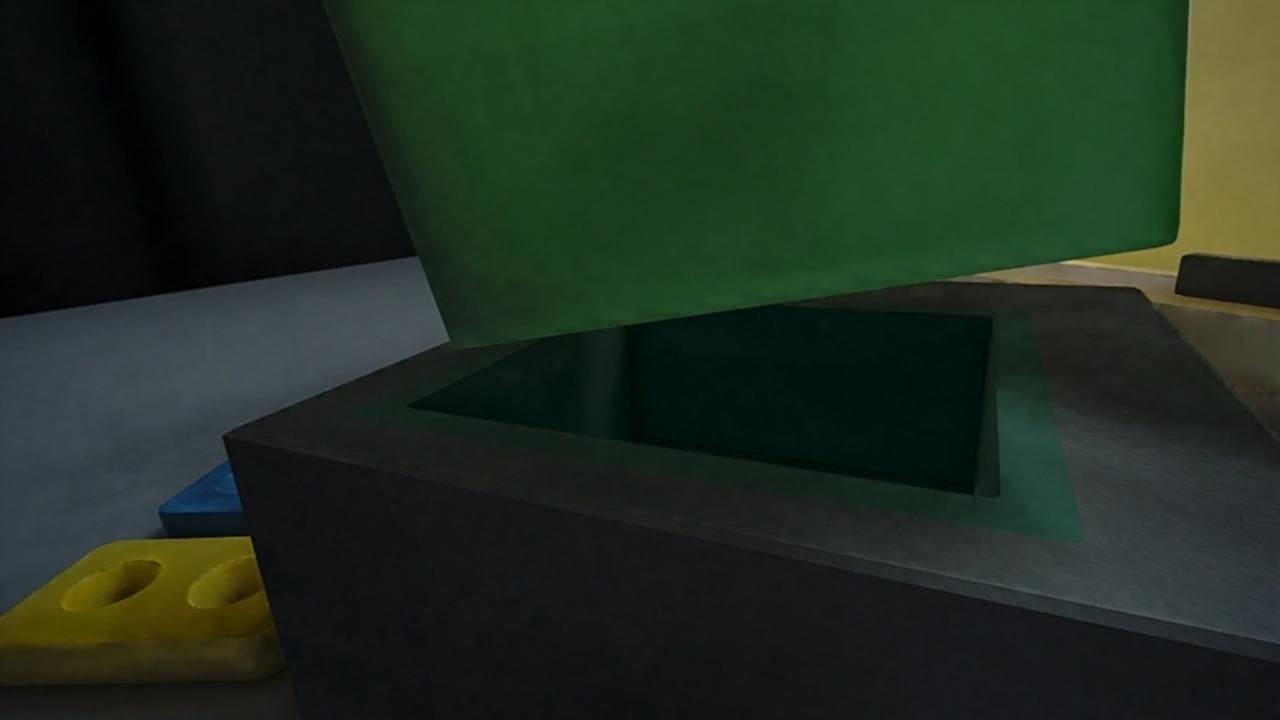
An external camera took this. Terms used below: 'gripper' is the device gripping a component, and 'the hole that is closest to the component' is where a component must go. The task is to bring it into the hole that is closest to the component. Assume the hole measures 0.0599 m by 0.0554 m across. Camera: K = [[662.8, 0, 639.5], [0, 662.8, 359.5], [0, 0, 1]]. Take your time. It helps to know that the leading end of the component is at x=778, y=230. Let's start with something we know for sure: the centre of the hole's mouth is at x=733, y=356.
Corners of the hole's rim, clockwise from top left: x=402, y=407, x=625, y=298, x=992, y=315, x=1001, y=499
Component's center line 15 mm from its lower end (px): x=755, y=97
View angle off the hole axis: 72 deg
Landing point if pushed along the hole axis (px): x=778, y=359

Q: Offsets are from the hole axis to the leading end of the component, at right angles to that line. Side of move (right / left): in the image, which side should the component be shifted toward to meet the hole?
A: Left

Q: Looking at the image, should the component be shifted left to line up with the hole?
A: Yes

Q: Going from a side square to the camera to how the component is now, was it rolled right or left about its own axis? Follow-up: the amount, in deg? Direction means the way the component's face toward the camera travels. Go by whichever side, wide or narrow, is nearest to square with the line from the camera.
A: 7 deg left

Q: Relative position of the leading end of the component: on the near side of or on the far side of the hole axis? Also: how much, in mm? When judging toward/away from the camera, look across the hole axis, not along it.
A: 1.7 mm to the near side

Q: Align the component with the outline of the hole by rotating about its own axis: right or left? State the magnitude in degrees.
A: 9 deg left

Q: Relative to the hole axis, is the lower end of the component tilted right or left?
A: Right

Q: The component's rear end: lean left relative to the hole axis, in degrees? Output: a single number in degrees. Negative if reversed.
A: 10

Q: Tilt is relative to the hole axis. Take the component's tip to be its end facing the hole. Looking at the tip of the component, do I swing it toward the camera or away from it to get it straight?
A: Toward

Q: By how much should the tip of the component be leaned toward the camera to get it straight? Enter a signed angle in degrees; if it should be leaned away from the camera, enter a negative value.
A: 5°
